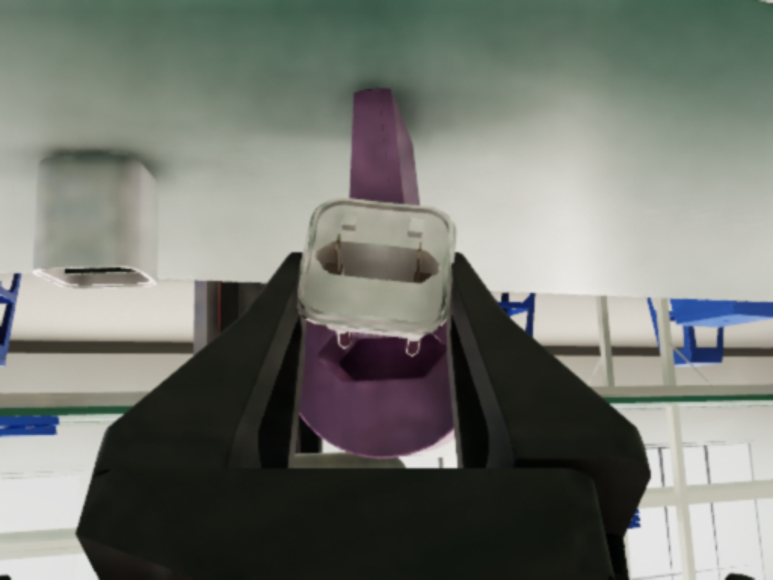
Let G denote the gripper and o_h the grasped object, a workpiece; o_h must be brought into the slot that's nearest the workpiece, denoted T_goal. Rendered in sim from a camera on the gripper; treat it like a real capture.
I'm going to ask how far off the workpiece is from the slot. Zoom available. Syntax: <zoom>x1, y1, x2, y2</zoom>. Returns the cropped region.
<zoom>280, 190, 510, 420</zoom>
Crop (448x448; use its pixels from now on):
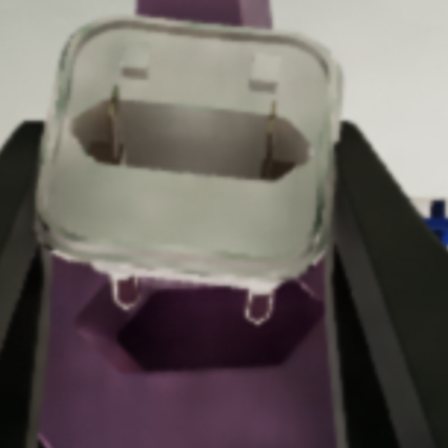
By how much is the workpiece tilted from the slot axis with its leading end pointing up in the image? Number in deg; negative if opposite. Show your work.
Leading end at (192, 307)
30 mm back along its center line: (190, 187)
If it were straight, that would be at (145, 280)
The difference has a component of 95.3 px up in the image
At about 8.47 px/mm, that's 95.3 / 8.47 = 11.3 mm
Its rear end leans asin(11.3 / 30) = 22° that way, so its leading end points down in the image
So: -22
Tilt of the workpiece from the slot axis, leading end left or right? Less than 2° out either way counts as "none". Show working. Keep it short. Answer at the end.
Leading end at (192, 307)
30 mm back along its center line: (190, 187)
If it were straight, that would be at (145, 280)
The difference has a component of 40.9 px right
At about 8.35 px/mm, that's 40.9 / 8.35 = 4.9 mm
Its rear end leans asin(4.9 / 30) = 9° that way, so its leading end points left
So: left
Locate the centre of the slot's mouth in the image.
(198, 316)
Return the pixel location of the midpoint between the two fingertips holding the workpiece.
(187, 158)
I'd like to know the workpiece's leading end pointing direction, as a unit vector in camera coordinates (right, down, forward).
[0.00, 0.53, 0.85]
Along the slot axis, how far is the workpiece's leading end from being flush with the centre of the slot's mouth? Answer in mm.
Hard to tell when looking along the axis: roughly 1 to 23 mm. A look from the side would help.
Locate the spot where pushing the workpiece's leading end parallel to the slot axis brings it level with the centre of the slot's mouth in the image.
(198, 311)
